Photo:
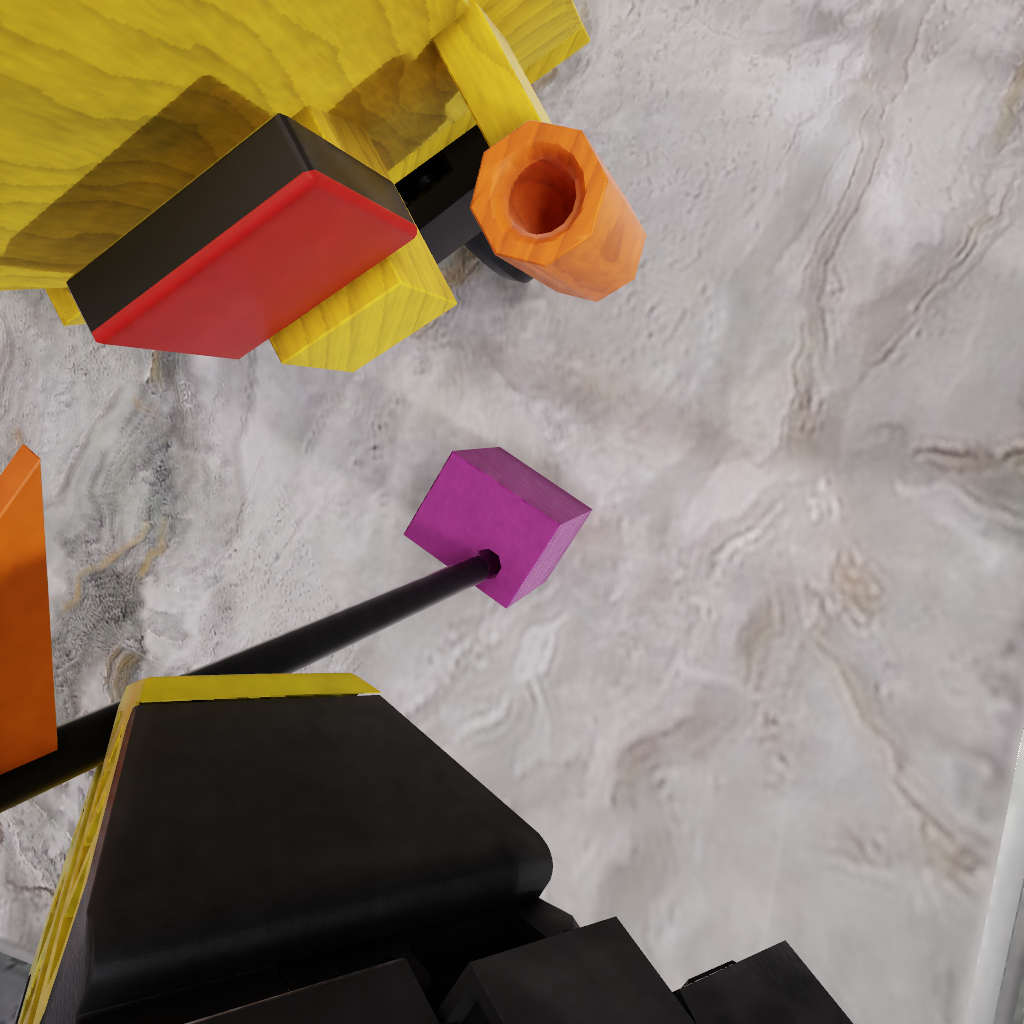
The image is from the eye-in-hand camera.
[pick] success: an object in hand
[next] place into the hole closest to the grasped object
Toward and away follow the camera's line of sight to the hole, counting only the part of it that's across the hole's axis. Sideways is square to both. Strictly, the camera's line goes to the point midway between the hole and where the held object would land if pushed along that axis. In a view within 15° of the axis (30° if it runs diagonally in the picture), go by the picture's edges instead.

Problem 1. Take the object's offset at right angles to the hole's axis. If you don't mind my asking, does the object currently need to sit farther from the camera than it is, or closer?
closer
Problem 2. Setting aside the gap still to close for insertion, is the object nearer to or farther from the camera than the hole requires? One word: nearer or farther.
farther
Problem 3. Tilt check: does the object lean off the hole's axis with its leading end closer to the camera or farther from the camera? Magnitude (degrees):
Closer, 8°
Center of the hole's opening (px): (486, 564)
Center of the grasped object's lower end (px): (479, 568)
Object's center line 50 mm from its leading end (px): (392, 606)
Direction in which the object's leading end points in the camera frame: [0.41, -0.14, 0.90]
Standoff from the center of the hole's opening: 1.8 mm
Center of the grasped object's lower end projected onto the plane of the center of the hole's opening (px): (481, 567)
